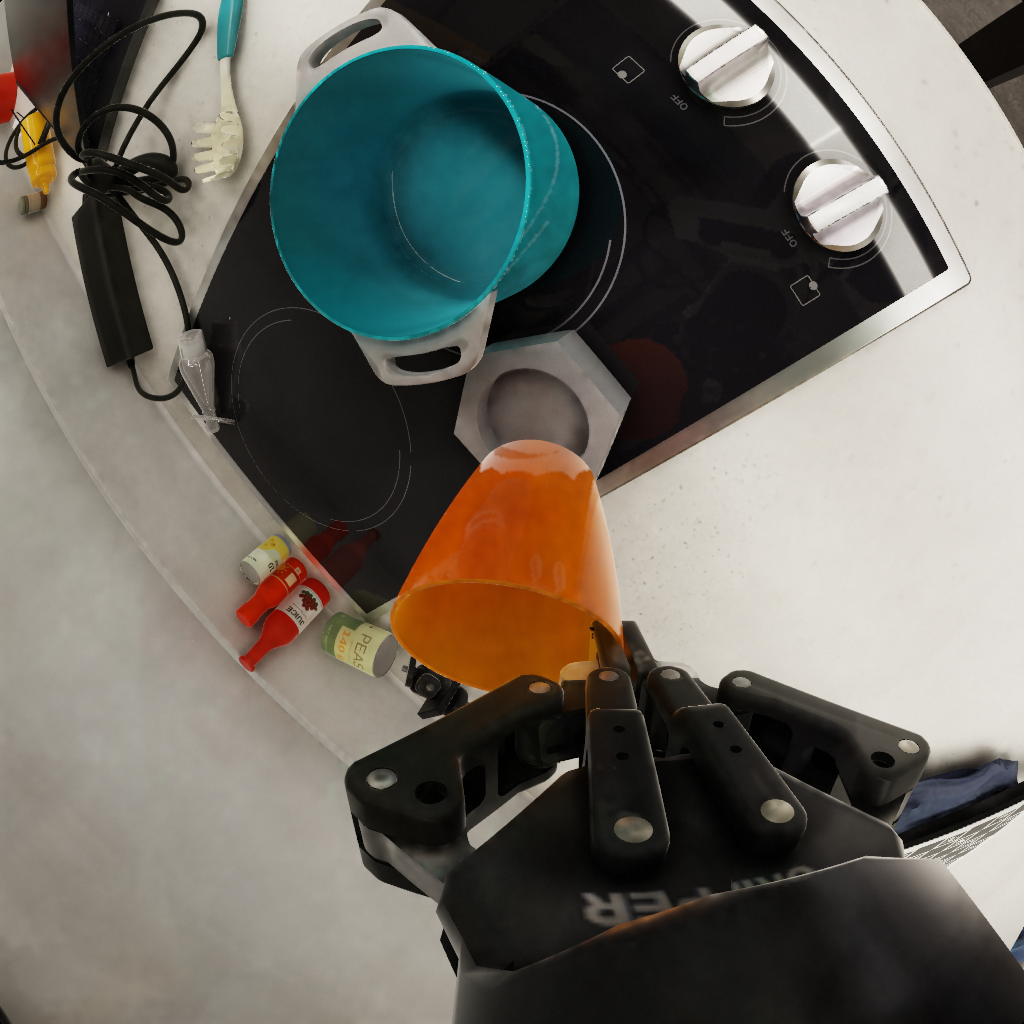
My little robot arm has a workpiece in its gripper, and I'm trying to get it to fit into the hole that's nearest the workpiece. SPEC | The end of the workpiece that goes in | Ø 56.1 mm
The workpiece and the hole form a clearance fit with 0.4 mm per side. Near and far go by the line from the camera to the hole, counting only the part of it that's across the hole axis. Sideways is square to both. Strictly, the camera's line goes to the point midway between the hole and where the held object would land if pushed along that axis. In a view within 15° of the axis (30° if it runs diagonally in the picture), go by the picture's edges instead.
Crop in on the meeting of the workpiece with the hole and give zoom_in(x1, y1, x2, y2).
zoom_in(350, 240, 820, 710)
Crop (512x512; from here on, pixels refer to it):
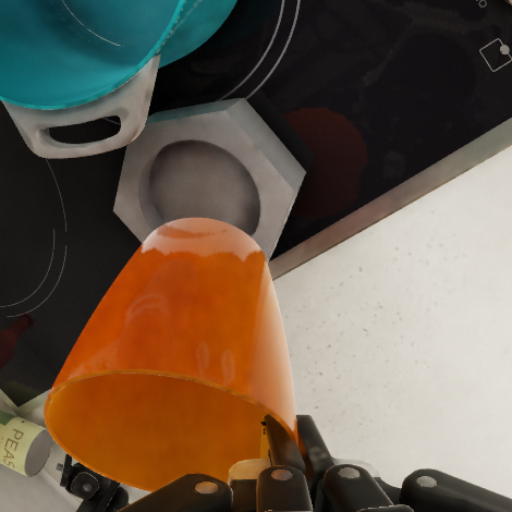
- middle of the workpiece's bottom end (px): (203, 266)
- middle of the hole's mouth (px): (197, 202)
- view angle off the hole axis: 30°
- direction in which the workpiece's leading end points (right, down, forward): [0.17, -0.72, 0.67]
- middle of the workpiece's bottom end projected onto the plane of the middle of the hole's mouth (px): (228, 231)
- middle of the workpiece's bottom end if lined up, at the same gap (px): (168, 233)
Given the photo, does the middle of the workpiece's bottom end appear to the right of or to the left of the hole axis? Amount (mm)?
18.7 mm right
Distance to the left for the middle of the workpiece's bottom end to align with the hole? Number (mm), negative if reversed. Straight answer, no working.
18.7
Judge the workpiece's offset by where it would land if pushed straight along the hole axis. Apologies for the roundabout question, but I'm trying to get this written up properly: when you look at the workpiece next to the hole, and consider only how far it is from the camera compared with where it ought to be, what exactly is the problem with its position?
It's too far from the camera
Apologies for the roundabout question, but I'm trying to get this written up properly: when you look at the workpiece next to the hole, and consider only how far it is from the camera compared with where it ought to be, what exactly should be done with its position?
Move it closer to the camera
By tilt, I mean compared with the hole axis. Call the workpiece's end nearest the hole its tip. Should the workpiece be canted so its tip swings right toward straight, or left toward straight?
Right
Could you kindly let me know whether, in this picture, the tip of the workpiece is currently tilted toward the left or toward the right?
The tip is tilted toward the left.
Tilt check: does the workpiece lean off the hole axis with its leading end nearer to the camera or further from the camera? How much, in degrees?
5° nearer
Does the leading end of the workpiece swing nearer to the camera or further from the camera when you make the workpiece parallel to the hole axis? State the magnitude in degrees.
5° further
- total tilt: 17°
